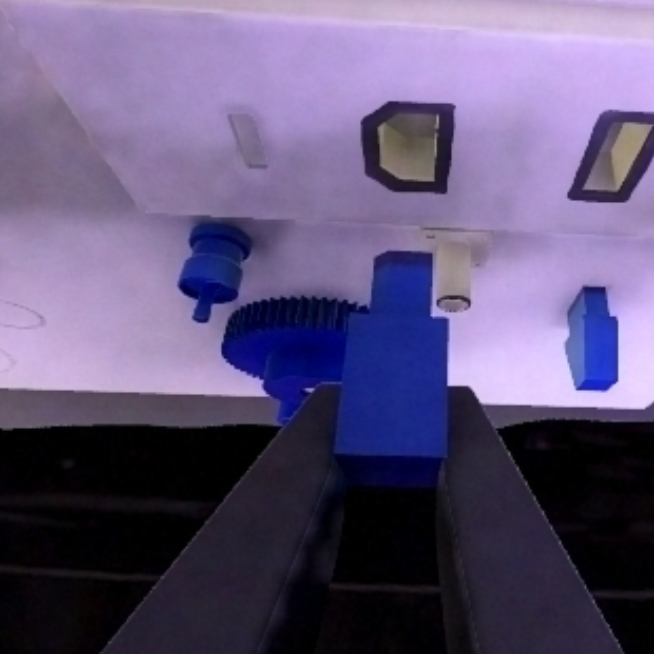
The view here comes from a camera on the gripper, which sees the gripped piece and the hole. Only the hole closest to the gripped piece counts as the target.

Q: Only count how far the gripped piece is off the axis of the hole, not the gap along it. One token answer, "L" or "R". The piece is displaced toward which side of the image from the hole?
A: R

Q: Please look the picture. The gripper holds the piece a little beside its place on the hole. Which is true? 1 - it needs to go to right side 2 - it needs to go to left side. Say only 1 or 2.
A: 2

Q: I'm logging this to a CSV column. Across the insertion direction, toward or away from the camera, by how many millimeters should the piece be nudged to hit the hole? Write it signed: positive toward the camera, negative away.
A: -2.0

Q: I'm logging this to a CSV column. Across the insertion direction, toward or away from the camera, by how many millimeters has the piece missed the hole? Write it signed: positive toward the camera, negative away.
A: 2.0

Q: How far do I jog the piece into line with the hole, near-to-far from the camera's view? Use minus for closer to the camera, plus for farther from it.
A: +2.0 mm
